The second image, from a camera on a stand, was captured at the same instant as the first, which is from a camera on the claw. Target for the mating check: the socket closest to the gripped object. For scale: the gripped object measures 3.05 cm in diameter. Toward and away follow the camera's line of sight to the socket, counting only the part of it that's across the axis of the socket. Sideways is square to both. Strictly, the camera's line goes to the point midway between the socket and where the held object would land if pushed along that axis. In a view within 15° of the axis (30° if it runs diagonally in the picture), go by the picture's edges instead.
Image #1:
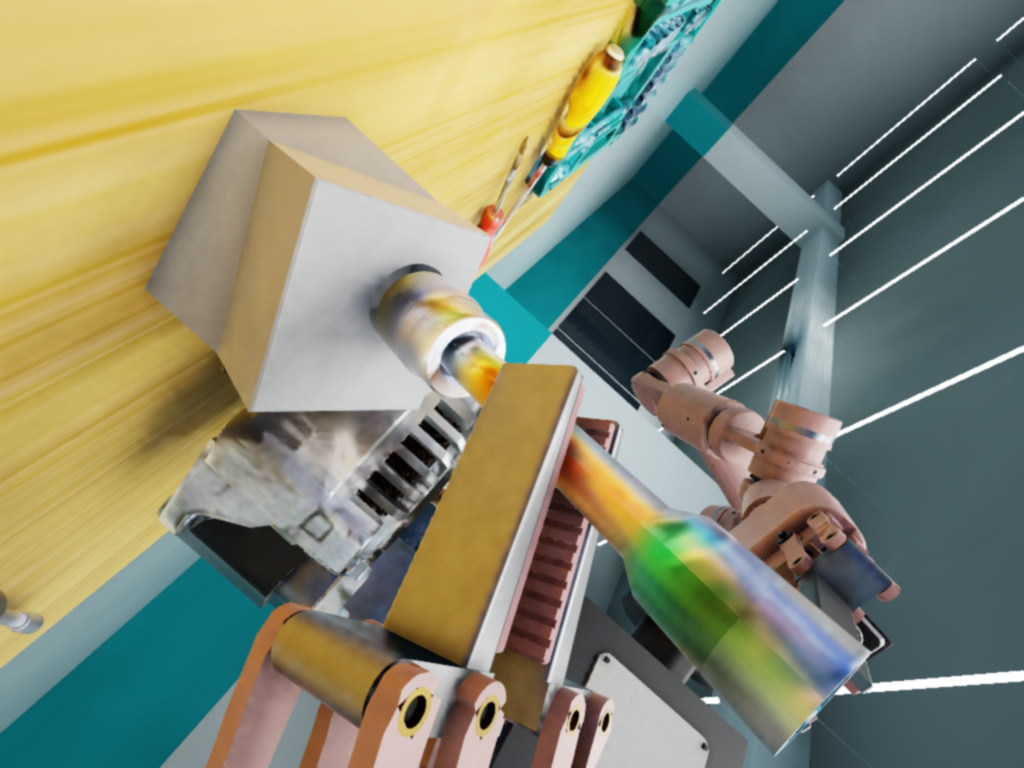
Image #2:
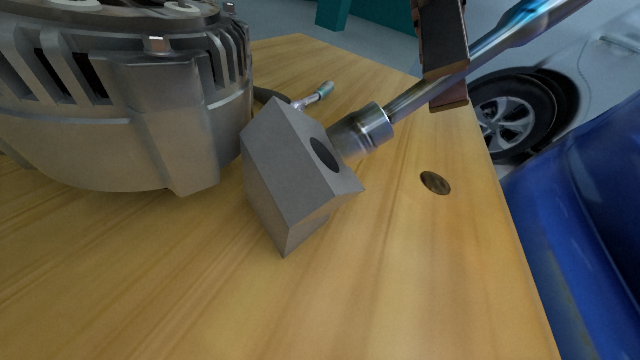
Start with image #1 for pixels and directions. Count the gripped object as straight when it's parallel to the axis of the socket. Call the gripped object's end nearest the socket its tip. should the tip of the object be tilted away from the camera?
no
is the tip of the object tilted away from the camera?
yes
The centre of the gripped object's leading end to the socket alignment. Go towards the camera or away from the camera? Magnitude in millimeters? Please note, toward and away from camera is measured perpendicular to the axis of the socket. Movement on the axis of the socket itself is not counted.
2.6 mm away
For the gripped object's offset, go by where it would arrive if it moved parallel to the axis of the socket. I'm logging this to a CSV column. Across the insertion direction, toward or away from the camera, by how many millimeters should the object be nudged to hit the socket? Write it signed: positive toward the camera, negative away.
-2.6
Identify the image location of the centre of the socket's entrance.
(410, 305)
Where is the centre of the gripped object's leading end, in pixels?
(418, 313)
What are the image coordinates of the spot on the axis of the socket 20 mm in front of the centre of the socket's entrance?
(440, 332)
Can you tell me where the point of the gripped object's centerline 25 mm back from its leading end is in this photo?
(451, 343)
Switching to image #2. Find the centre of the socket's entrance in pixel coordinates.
(325, 154)
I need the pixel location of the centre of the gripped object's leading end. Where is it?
(336, 148)
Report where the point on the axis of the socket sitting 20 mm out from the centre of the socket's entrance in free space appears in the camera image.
(347, 136)
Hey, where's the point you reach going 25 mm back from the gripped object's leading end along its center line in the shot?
(368, 128)
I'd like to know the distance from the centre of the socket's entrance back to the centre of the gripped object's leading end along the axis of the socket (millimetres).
8.9
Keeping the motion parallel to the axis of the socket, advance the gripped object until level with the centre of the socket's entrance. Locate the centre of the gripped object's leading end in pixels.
(327, 156)
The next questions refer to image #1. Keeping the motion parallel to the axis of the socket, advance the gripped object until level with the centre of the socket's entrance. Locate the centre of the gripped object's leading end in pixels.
(405, 302)
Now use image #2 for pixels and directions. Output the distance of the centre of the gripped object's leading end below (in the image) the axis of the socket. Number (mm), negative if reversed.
1.7
